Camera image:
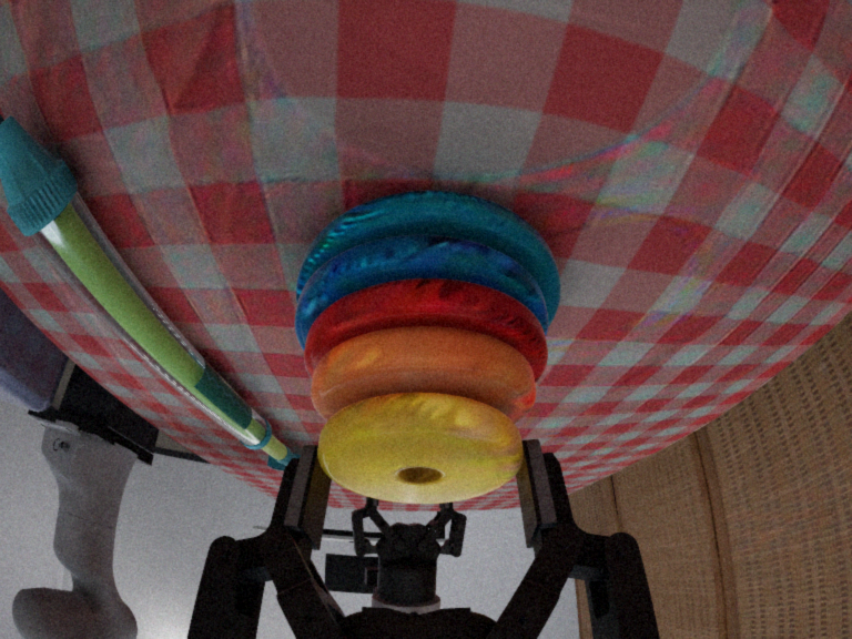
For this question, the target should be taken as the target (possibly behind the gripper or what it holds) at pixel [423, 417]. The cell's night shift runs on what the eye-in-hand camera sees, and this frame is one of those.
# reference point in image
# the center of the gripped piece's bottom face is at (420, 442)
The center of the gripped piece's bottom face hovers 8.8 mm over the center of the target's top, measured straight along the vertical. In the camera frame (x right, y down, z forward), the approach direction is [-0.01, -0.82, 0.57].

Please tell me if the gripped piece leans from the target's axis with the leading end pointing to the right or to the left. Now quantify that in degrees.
Right, 1°

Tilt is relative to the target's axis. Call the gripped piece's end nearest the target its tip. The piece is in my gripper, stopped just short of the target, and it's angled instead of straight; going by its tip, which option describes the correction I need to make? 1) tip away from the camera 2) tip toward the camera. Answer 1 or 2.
2

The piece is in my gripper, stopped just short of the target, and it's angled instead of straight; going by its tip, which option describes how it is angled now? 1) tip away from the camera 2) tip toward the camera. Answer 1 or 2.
1

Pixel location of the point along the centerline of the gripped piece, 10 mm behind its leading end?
(420, 466)

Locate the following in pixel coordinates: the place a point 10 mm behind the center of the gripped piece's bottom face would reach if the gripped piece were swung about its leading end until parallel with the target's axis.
(420, 467)

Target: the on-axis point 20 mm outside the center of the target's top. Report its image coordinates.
(423, 467)

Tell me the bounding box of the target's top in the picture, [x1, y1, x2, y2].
[314, 366, 532, 446]

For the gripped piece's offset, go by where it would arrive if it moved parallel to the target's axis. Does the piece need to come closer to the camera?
Yes.

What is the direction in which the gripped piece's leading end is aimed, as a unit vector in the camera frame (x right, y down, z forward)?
[0.00, -0.70, 0.71]

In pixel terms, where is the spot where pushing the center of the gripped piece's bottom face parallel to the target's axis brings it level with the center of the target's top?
(420, 422)

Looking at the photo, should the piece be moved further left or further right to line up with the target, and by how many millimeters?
Further right, 1 mm

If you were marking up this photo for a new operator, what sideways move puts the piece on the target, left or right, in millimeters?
Right, 1 mm

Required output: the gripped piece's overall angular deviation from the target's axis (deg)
10°
